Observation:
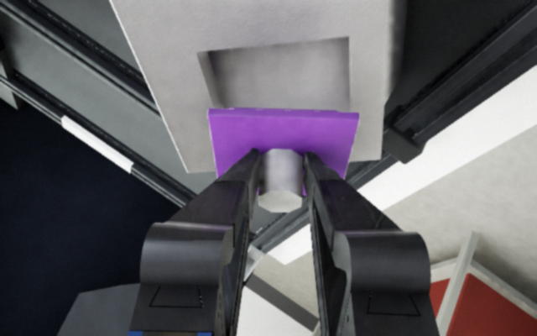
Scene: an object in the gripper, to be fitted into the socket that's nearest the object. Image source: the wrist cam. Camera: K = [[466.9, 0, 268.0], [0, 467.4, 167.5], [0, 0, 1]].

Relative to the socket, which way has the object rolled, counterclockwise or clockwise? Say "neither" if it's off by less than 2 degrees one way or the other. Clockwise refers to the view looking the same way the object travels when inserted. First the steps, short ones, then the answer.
Across its leading end, its midline runs from (231, 138) to (332, 142)
Matched to the socket, that would run from (232, 143) to (332, 137)
So it's rolled about 9° clockwise
Answer: Clockwise
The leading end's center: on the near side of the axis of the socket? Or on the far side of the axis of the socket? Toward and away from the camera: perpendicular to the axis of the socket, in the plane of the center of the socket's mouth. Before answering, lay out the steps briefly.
Leading end at (281, 140), socket at (281, 101)
Gap along the axis ≈ 16.2 mm
Pushed straight in, it lands at (282, 111)
Its miss has a component of 9.9 px to the far side
Scale that way ≈ 1.77 px/mm
Offset = 9.9 / 1.77 = 5.6 mm
Answer: Far side
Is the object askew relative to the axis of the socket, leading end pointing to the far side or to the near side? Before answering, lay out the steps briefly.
Leading end at (281, 140)
20 mm back along its center line: (280, 183)
If it were straight, that would be at (281, 180)
The difference has a component of 2.9 px to the far side
At about 1.63 px/mm, that's 2.9 / 1.63 = 1.8 mm
Its back end leans asin(1.8 / 20) = 5° that way, so its leading end points to the near side
Answer: Near side
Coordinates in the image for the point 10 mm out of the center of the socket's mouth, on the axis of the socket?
(281, 119)
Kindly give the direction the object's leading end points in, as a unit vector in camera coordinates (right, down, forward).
[0.03, -0.83, 0.55]
